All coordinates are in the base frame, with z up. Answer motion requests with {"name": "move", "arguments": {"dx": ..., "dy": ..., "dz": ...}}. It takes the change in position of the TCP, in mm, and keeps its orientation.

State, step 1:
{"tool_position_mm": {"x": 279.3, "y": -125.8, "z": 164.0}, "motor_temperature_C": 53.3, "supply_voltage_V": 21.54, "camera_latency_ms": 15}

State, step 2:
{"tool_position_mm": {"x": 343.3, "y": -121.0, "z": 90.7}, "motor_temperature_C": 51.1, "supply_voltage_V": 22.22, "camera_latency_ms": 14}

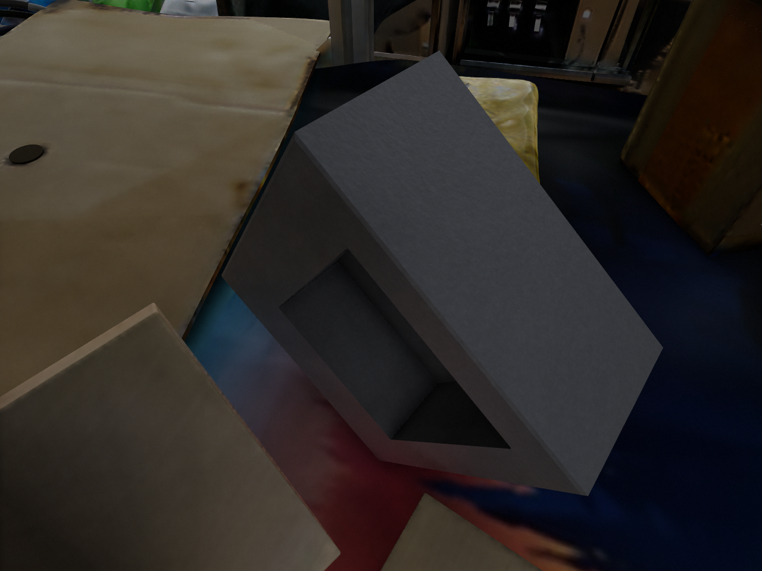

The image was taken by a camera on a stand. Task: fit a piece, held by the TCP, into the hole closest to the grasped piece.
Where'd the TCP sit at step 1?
{"x": 279.3, "y": -125.8, "z": 164.0}

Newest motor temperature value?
51.1 C

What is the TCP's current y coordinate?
-121.0
